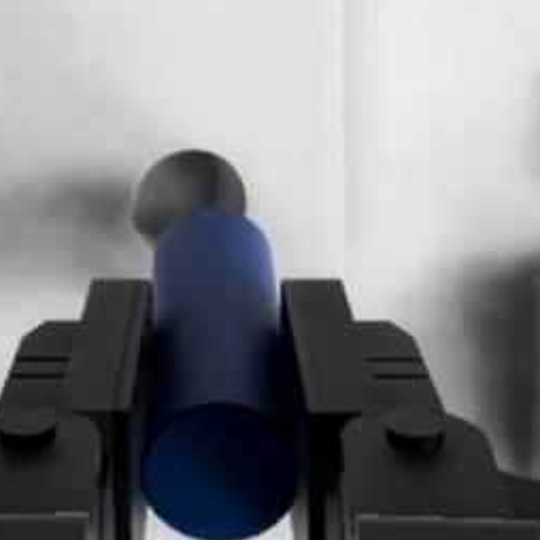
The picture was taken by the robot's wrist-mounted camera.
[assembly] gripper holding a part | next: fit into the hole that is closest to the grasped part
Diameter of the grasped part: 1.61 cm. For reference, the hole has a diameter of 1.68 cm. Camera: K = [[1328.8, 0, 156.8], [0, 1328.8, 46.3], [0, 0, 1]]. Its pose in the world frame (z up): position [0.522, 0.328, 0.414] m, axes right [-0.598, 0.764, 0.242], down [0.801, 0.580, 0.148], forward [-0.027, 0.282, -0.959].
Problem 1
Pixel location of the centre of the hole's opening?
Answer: (189, 207)
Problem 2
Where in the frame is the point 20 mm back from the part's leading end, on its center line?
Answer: (215, 334)
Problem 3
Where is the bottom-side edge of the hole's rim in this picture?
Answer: (189, 264)
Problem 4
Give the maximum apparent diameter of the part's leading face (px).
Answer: 120
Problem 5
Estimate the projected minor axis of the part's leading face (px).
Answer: 109
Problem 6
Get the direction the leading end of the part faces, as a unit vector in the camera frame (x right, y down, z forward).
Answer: [0.03, -0.28, 0.96]
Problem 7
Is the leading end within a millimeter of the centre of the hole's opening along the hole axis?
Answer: No
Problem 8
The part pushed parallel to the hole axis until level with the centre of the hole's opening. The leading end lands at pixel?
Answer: (189, 236)
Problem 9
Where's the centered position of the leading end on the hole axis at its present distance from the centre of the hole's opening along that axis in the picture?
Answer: (213, 231)
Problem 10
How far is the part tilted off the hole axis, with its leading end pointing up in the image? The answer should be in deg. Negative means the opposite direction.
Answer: 7
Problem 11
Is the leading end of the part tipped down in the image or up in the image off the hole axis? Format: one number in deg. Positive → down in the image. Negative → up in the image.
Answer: -7
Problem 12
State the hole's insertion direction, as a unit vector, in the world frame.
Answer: [0.00, 0.00, -1.00]
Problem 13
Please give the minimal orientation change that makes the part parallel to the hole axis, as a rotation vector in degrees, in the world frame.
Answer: [-8, -15, 0]
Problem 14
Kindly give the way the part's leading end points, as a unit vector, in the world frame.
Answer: [-0.26, 0.13, -0.96]
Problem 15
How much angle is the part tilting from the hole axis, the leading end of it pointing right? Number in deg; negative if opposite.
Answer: 15
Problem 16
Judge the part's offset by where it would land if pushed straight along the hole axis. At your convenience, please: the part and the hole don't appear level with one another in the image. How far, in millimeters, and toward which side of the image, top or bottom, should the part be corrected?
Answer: Toward the top, 4.3 mm
